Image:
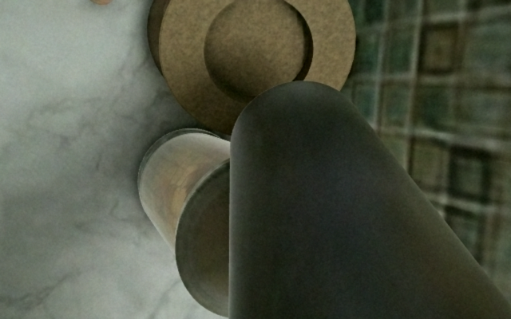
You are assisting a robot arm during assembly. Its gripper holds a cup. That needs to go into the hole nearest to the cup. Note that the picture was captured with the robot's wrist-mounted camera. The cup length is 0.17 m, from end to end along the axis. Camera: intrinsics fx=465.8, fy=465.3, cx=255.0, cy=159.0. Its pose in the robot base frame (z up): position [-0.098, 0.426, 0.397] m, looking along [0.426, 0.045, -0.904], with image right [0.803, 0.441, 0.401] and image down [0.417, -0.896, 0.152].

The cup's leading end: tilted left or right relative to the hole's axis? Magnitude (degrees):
0°
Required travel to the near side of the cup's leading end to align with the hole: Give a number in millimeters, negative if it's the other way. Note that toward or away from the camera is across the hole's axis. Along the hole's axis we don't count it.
15
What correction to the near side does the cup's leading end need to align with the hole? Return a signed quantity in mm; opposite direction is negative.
15
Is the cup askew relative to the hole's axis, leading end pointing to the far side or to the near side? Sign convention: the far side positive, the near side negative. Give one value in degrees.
1
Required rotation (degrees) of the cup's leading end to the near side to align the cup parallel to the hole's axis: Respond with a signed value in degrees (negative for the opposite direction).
1
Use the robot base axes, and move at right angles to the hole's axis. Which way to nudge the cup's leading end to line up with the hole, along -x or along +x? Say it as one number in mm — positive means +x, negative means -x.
-14
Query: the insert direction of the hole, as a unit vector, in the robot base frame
[0.04, 0.48, -0.88]
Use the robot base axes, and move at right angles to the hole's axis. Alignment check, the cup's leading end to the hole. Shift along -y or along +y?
+y
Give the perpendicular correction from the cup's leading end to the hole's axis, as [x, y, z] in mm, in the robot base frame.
[-14.2, 5.4, 2.4]
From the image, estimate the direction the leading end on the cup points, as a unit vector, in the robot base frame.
[0.06, 0.47, -0.88]
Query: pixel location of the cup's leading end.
(297, 144)
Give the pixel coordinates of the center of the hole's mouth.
(259, 53)
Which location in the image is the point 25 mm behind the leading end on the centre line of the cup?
(306, 171)
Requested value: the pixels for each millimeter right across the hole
1.5
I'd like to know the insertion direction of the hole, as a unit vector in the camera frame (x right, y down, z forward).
[-0.11, -0.55, 0.83]
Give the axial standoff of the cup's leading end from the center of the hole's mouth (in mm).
98
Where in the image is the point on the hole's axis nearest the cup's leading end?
(282, 123)
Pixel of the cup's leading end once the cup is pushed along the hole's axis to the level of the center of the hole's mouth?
(270, 71)
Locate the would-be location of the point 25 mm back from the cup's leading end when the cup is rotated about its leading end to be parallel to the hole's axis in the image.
(307, 171)
